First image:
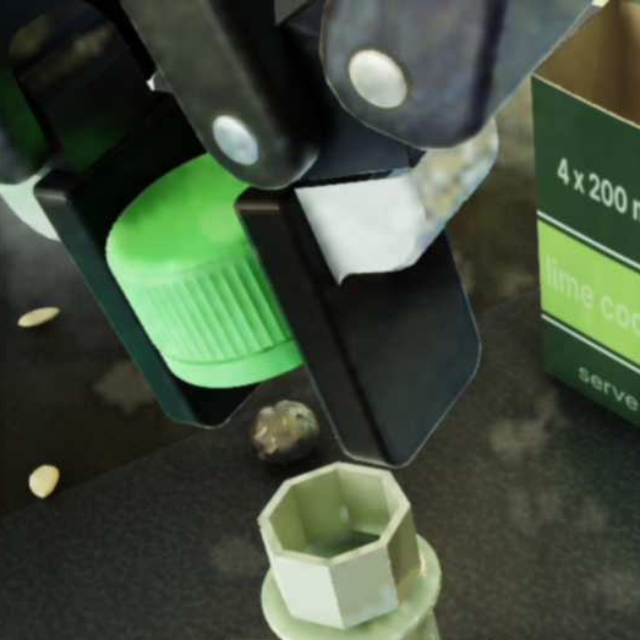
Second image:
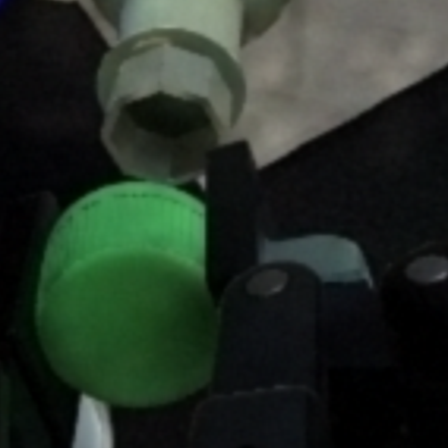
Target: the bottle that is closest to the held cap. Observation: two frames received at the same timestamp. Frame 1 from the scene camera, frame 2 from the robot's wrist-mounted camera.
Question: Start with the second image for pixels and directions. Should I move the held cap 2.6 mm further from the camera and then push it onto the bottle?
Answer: Not yet. Swing the held cap's rear end 4.0 degrees to the left and 10.9 degrees further from the camera, pivoting on its leading end. Then make that move, and guide it straight on.
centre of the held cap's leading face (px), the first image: [267, 313]
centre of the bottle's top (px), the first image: [332, 511]
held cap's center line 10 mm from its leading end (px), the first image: [232, 242]
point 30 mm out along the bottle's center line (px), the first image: [291, 329]
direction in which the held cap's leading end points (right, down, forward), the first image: [0.31, 0.69, 0.65]
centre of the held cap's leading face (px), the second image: [138, 263]
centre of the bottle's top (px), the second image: [164, 136]
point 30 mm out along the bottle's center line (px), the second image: [144, 259]
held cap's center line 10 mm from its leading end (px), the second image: [137, 304]
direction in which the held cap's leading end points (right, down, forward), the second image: [-0.01, -0.37, 0.93]
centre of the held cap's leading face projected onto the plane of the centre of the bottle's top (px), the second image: [162, 123]
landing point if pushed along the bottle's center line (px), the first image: [318, 522]
